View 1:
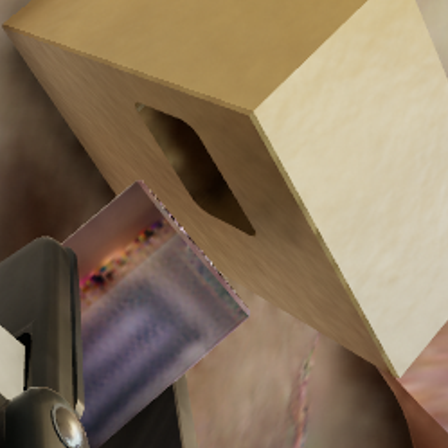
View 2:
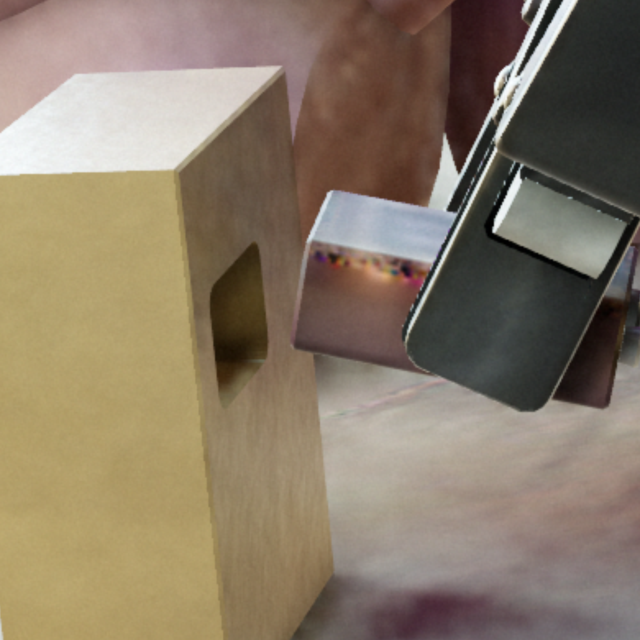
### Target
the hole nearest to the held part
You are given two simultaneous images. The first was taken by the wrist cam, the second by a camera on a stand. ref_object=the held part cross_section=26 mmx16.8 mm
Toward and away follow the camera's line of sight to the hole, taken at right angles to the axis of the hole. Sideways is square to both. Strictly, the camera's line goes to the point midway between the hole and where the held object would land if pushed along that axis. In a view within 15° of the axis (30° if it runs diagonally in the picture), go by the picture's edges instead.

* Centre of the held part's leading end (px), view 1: x=195, y=245
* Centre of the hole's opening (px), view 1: x=195, y=169
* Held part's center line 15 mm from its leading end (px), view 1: x=125, y=305
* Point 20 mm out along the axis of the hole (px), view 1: x=110, y=252
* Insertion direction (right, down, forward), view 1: [0.70, -0.62, 0.34]
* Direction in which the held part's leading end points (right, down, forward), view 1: [0.77, -0.64, 0.08]
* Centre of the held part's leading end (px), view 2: x=309, y=267
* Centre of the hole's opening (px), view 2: x=239, y=324
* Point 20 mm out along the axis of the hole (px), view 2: x=377, y=321
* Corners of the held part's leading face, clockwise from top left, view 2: x=331, y=183, x=314, y=290, x=287, y=355, x=304, y=243
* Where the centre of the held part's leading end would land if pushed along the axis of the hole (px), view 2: x=247, y=269
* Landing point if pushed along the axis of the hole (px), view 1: x=233, y=207

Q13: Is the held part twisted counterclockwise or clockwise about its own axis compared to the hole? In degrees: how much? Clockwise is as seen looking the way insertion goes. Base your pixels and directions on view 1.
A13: 3° counterclockwise

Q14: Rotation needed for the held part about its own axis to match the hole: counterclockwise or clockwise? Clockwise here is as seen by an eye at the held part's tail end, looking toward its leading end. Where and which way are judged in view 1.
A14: Clockwise

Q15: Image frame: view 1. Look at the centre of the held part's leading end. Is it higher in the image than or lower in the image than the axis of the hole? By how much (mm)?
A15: 8.9 mm lower

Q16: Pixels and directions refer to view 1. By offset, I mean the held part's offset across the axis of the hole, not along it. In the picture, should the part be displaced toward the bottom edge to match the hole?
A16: No

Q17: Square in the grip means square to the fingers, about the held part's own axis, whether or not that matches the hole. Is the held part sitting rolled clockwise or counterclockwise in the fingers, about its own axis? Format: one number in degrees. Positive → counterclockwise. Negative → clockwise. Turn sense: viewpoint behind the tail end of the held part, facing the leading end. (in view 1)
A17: -4

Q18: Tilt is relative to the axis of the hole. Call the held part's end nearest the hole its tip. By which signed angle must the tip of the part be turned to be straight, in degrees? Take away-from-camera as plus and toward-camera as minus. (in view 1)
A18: +15°

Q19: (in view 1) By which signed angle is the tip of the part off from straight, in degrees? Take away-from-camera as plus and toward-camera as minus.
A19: -15°

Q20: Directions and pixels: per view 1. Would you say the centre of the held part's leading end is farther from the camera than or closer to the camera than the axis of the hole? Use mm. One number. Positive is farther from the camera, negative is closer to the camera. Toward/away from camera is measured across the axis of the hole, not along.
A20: -0.7

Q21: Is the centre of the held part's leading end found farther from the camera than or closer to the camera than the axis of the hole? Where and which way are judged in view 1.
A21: Closer

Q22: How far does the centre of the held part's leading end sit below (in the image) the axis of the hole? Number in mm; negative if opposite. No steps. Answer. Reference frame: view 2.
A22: -7.8

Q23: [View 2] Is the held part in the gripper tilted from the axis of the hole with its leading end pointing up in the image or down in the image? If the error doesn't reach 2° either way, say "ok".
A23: Up

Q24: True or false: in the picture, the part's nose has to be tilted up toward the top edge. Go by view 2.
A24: False

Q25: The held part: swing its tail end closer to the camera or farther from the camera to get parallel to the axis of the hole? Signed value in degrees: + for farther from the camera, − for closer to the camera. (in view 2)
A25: -10
